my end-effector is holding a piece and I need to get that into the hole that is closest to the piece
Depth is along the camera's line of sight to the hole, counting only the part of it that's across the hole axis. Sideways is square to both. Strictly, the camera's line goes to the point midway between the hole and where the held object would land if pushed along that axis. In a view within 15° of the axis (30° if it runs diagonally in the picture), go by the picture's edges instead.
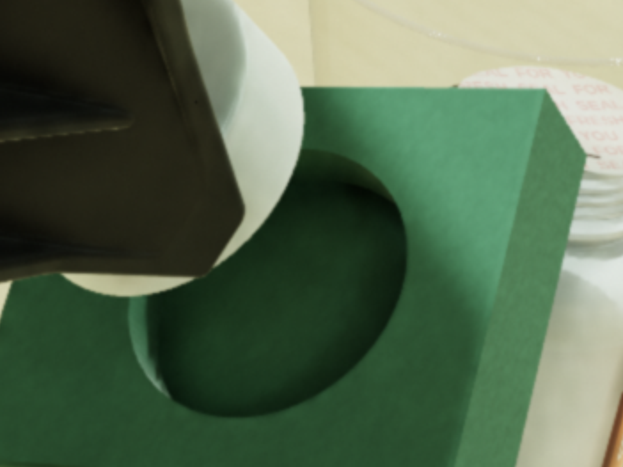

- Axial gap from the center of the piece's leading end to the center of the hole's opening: 35.9 mm
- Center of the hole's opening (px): [265, 279]
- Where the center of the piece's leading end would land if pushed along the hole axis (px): [267, 275]
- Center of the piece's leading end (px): [166, 157]
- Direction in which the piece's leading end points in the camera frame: [0.44, 0.47, 0.77]

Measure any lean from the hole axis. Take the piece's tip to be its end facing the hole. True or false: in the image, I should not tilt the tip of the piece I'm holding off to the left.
False

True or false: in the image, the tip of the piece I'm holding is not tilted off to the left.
True
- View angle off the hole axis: 38°
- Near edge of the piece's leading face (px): [242, 246]
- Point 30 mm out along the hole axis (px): [181, 182]
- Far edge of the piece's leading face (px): [95, 74]
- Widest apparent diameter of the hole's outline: 304 px
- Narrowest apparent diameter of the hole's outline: 238 px
